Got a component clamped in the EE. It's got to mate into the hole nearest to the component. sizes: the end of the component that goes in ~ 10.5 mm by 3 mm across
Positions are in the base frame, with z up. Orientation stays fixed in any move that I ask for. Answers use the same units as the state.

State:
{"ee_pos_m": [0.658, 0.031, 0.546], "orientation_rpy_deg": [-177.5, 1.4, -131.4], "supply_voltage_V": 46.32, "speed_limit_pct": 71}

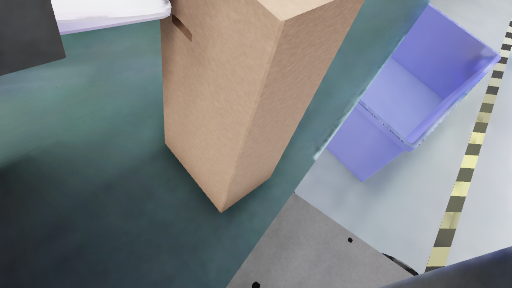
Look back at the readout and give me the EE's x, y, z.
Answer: [0.658, 0.031, 0.546]
